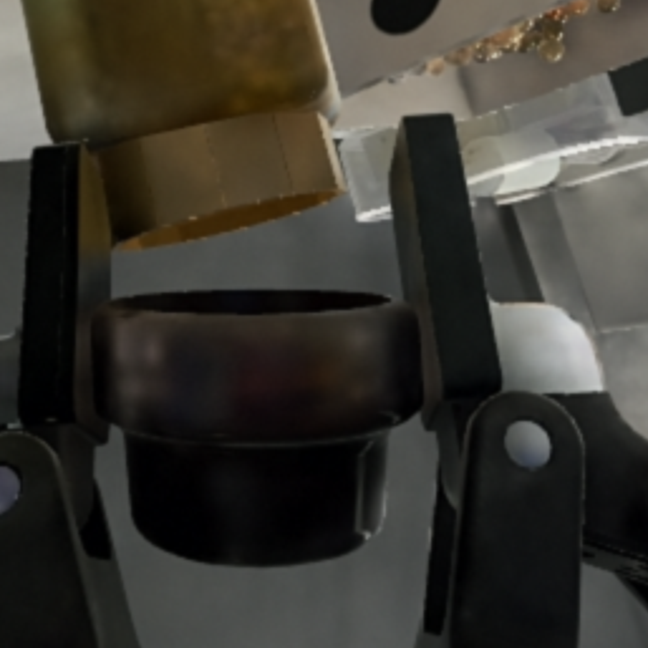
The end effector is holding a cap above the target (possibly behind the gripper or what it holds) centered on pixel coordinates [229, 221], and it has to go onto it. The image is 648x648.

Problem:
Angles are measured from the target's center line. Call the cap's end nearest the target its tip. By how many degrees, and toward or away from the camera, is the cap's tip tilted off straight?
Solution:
5 degrees, toward the camera.
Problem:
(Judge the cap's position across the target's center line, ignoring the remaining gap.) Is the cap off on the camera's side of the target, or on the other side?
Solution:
the camera's side
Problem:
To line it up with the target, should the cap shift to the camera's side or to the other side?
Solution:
the other side
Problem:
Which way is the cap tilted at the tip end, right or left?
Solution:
Right
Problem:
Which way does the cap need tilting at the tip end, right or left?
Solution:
Left
